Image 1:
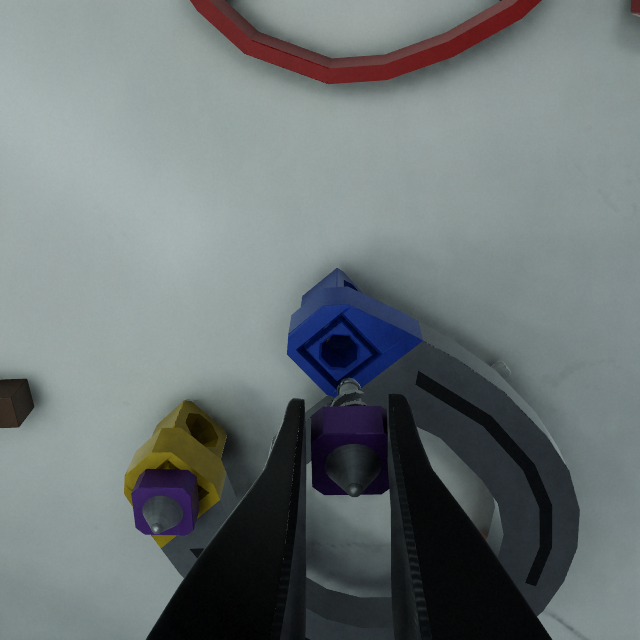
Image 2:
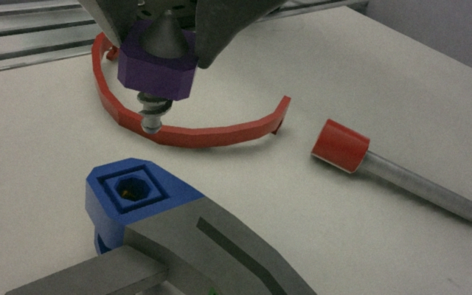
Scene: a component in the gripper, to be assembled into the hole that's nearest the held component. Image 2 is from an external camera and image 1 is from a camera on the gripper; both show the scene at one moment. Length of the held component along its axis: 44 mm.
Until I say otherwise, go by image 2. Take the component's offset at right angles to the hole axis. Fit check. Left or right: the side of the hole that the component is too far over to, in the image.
Right

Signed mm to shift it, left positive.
3 mm

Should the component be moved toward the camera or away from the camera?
toward the camera

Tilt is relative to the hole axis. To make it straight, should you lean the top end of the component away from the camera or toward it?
away

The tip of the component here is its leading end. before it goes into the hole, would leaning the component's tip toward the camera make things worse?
no
